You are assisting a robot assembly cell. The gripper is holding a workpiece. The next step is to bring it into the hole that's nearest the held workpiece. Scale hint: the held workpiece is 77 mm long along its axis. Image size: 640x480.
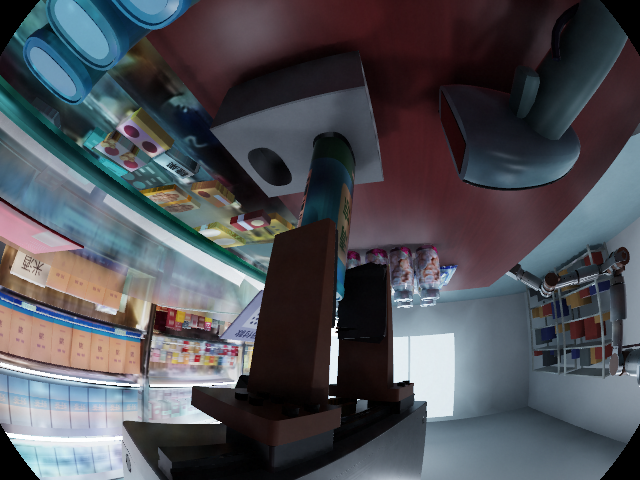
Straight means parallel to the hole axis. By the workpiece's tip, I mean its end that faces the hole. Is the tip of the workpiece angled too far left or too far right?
Too far right
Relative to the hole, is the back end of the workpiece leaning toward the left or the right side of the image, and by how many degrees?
Toward the left side, 6 degrees
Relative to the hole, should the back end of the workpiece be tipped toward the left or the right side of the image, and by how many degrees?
Toward the right side, 6 degrees
